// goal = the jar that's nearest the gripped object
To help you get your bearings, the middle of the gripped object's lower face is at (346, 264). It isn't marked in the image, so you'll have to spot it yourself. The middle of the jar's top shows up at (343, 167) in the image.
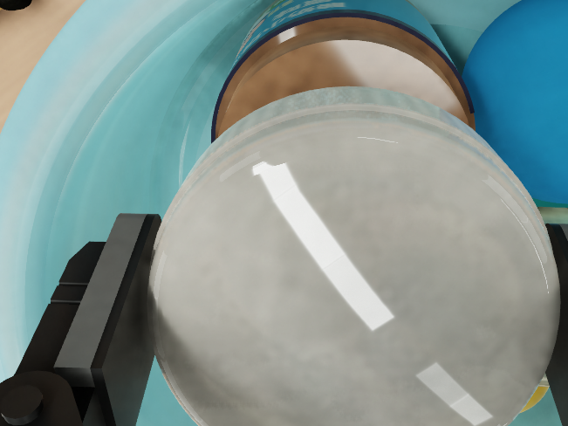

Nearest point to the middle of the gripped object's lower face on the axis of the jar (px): (347, 249)
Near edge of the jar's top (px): (337, 38)
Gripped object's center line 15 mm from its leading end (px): (349, 303)
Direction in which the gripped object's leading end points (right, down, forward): [0.03, -0.33, 0.94]
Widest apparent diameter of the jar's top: 259 px
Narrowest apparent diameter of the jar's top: 234 px

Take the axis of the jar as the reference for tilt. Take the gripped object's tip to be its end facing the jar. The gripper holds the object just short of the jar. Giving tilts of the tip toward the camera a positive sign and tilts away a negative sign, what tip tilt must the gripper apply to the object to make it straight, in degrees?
+7°

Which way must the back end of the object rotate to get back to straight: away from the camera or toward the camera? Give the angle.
Away from the camera, 7°
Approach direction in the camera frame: [0.04, -0.45, 0.89]
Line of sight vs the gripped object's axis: 26 degrees

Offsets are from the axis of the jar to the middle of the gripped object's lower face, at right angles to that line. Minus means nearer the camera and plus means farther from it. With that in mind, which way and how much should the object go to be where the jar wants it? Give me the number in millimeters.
-3.6 mm

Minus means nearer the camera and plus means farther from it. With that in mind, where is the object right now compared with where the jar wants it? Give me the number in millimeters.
+3.6 mm
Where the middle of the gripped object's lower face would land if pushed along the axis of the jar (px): (343, 181)
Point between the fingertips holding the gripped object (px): (348, 254)
